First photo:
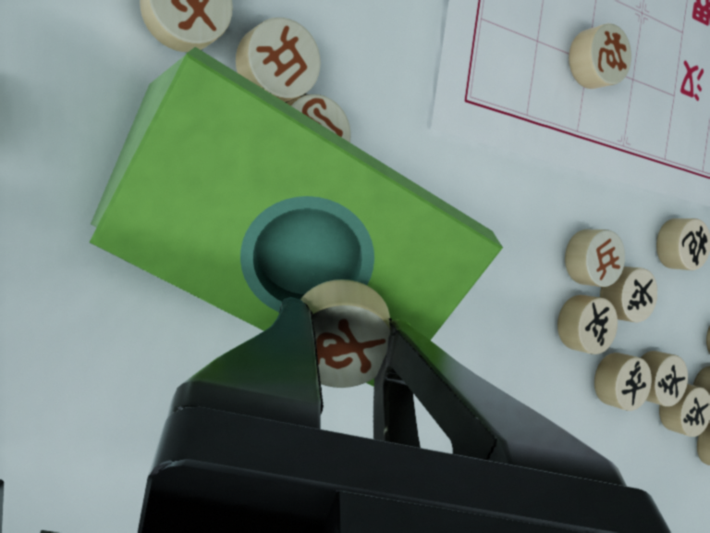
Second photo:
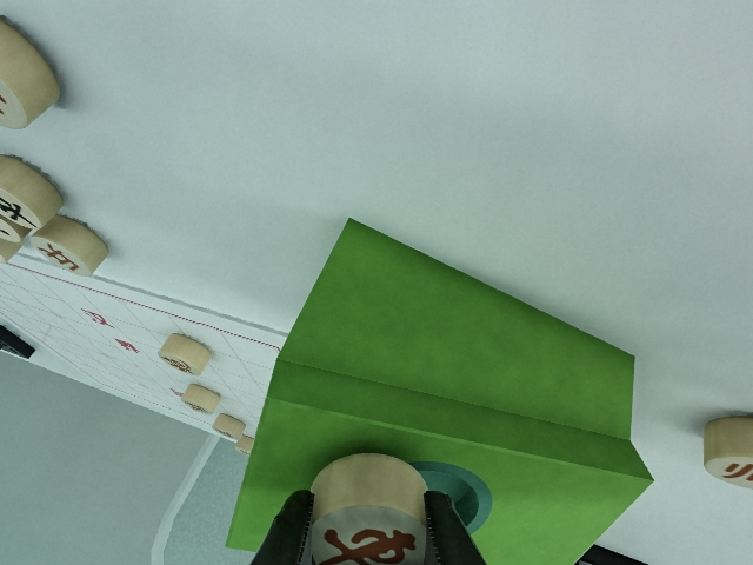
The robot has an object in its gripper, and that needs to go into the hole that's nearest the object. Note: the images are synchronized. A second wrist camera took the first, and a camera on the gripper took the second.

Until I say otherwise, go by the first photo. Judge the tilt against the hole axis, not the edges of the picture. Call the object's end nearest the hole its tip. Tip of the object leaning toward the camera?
Yes
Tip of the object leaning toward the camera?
Yes
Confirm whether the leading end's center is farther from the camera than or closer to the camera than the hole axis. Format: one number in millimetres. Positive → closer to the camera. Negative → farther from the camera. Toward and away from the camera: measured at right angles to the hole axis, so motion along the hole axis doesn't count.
-14.9
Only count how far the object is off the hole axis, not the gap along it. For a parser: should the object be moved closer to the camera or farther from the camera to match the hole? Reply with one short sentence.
It should be moved closer to the camera.
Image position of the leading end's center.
(341, 319)
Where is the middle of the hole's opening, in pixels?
(307, 259)
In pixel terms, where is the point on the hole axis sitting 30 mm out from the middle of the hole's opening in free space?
(305, 318)
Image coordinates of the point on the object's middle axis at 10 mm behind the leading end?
(342, 342)
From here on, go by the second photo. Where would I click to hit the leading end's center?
(369, 493)
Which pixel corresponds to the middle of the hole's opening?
(419, 509)
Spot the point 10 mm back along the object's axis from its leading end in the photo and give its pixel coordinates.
(368, 538)
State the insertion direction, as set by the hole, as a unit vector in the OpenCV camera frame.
[-0.02, -0.51, 0.86]
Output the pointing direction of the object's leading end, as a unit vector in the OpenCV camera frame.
[0.01, -0.44, 0.90]
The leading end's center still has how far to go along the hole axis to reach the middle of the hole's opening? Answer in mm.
4.4 mm
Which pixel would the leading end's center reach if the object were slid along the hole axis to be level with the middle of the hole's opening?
(369, 475)
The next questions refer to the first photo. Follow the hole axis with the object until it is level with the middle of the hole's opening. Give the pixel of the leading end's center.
(340, 311)
